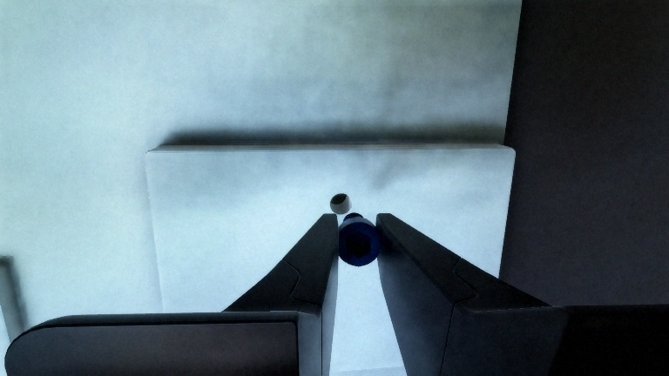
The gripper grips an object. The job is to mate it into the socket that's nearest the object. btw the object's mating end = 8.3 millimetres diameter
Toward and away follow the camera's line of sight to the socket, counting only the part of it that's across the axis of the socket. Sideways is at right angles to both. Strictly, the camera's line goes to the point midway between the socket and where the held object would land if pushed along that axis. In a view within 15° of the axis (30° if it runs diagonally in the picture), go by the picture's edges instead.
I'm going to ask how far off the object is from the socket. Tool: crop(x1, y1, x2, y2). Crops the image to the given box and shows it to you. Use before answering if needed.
crop(290, 180, 400, 290)
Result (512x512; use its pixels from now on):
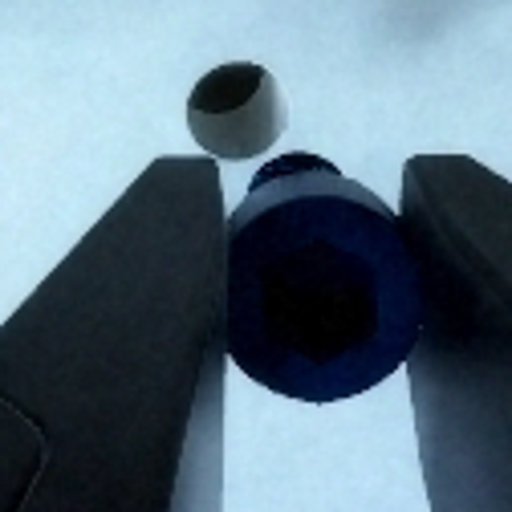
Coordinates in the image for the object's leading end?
(297, 203)
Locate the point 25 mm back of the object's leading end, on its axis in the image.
(316, 287)
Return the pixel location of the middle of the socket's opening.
(238, 111)
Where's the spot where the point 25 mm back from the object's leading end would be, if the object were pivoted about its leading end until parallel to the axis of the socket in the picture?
(368, 341)
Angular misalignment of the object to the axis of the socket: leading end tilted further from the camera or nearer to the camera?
Further
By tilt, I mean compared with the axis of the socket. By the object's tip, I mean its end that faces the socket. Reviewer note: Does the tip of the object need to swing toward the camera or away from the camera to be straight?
The tip needs to swing 11° toward the camera.
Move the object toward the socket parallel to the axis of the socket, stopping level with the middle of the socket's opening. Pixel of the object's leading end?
(256, 122)
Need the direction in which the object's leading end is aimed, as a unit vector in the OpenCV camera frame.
[0.01, -0.11, 0.99]
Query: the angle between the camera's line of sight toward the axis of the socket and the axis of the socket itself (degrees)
19 degrees
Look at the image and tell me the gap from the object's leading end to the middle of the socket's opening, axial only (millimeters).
20.7 mm
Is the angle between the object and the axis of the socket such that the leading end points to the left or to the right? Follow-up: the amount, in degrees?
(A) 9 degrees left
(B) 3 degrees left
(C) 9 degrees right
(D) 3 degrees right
D
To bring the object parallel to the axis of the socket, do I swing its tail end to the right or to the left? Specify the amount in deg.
Right, 3 degrees
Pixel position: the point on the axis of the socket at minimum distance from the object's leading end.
(276, 190)
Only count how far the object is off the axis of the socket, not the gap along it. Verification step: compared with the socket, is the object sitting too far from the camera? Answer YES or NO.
YES
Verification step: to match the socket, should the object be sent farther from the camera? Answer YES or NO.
NO
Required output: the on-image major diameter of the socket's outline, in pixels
102 px
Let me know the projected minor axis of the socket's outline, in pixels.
95 px
